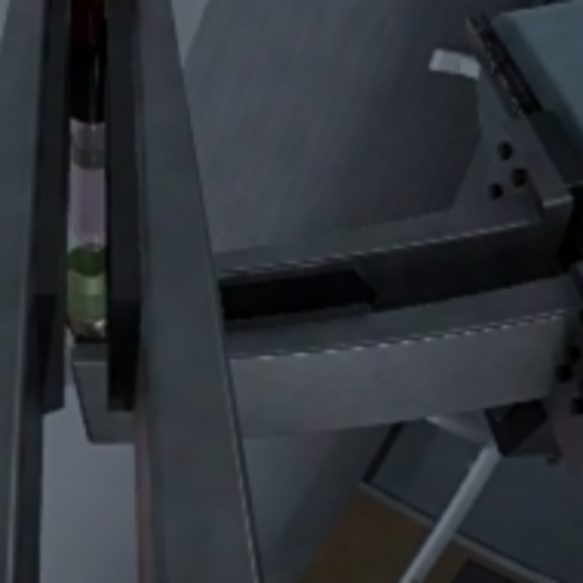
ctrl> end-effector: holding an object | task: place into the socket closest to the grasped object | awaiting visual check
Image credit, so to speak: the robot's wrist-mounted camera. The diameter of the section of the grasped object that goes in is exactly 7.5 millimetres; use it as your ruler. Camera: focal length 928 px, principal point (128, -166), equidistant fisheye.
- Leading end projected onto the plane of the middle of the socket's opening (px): (94, 249)
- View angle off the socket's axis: 41°
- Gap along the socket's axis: 2.8 mm
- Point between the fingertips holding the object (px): (90, 25)
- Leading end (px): (92, 238)
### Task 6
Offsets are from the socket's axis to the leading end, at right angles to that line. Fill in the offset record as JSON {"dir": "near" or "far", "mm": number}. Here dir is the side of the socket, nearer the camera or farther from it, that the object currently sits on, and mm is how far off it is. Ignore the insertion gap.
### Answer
{"dir": "far", "mm": 2.1}
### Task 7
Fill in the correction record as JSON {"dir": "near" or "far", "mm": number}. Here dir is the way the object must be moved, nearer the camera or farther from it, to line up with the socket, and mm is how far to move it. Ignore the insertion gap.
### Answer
{"dir": "near", "mm": 2.1}
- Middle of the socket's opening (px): (89, 259)
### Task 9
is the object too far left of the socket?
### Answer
no
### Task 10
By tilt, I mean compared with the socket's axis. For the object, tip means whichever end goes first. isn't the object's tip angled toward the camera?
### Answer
no
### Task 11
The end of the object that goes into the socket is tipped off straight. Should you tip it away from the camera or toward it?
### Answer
toward
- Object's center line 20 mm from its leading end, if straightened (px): (80, 151)
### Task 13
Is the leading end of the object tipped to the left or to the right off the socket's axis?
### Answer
Left
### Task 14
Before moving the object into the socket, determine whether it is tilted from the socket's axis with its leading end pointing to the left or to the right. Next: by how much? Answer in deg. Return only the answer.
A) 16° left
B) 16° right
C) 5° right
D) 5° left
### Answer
D
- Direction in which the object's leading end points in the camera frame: [-0.02, 0.91, 0.41]
